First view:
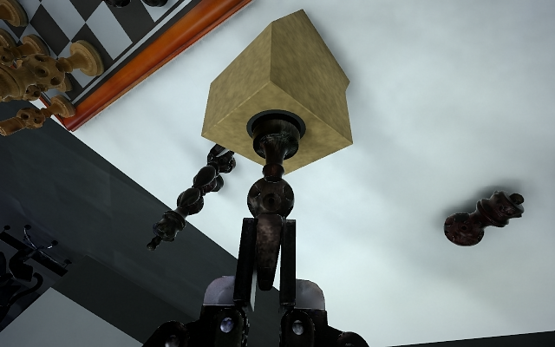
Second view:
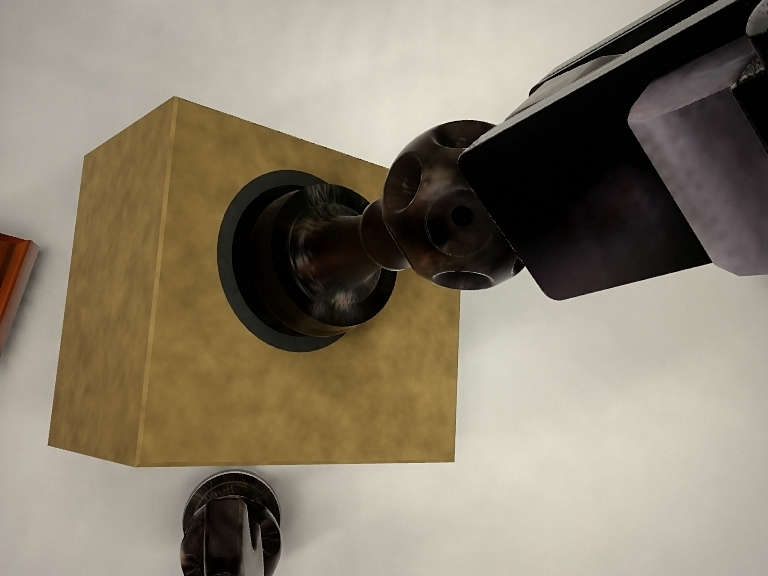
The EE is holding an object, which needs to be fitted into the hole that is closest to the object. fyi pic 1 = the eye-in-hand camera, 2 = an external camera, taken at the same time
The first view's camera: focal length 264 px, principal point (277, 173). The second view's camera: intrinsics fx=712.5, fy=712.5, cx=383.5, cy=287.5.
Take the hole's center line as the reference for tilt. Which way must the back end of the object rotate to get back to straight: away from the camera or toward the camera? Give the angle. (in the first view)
Away from the camera, 8°
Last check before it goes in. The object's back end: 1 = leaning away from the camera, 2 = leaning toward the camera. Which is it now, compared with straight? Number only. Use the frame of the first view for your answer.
2
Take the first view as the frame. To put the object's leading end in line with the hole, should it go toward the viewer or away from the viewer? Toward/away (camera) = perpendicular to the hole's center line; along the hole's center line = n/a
toward
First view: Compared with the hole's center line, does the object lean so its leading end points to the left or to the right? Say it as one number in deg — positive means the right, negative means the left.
1
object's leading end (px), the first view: (276, 136)
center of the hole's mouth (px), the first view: (276, 129)
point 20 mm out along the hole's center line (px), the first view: (275, 156)
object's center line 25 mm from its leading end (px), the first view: (274, 167)
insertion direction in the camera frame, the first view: [0.01, -0.88, 0.48]
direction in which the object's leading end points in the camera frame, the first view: [0.03, -0.80, 0.59]
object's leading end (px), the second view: (315, 264)
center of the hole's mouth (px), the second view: (300, 260)
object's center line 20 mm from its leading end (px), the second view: (369, 240)
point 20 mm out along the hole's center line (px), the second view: (361, 247)
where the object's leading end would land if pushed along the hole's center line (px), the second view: (304, 266)
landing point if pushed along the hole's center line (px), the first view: (276, 131)
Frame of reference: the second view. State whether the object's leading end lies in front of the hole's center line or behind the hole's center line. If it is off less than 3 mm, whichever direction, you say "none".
none
